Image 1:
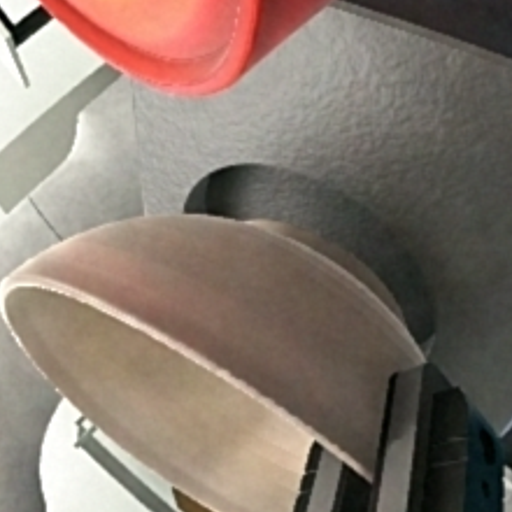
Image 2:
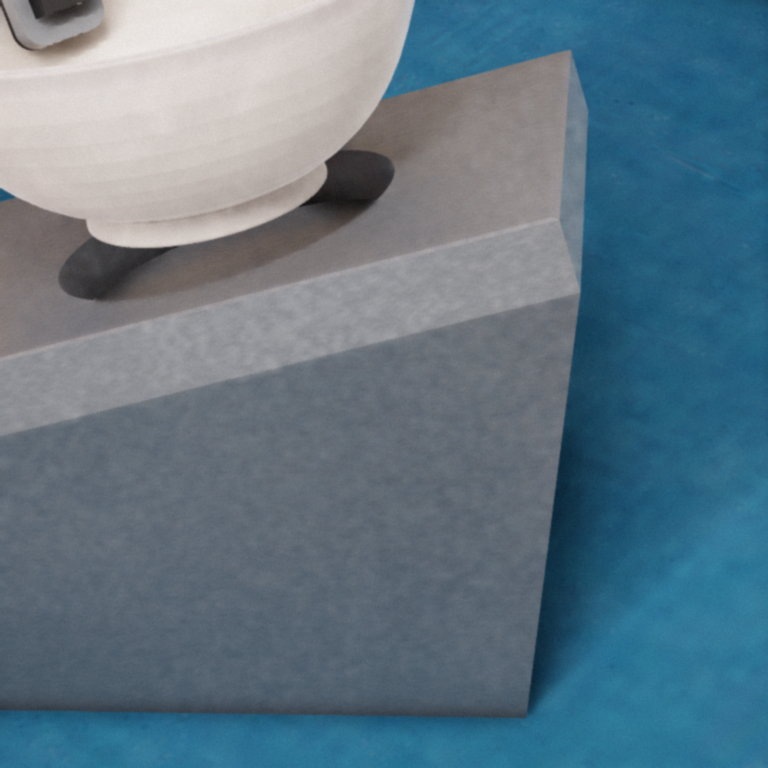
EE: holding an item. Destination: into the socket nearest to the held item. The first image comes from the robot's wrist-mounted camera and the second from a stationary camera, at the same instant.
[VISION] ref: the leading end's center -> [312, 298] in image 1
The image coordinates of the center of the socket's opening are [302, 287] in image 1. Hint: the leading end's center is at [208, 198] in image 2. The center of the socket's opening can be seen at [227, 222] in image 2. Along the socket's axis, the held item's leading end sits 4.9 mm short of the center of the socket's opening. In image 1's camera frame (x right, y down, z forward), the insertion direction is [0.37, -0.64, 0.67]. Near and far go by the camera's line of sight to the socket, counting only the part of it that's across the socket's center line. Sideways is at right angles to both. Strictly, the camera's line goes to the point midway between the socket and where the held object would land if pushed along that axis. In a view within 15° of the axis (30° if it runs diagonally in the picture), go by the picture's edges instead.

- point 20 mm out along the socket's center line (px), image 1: [267, 339]
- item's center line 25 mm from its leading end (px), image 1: [265, 372]
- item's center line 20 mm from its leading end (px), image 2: [188, 116]
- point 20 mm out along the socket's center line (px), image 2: [199, 140]
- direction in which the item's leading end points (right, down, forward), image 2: [0.19, 0.89, 0.40]
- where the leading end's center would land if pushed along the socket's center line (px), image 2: [214, 218]
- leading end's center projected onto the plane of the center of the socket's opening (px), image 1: [320, 286]
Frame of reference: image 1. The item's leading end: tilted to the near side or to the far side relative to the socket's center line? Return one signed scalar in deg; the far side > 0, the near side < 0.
-6
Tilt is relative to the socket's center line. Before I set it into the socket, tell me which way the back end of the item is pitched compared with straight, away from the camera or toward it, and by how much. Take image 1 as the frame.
Away from the camera by 6°
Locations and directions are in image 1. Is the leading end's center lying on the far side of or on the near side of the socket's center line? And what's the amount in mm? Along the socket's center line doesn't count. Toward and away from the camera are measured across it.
5.1 mm to the near side
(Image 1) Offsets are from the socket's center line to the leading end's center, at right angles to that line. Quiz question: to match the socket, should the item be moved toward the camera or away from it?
Away from it
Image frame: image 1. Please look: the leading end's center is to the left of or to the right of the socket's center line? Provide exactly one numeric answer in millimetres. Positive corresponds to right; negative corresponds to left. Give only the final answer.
+4.0
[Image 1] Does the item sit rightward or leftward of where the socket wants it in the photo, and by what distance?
Rightward, 4.0 mm
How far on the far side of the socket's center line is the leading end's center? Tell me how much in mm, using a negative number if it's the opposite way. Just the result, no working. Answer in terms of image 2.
+6.1
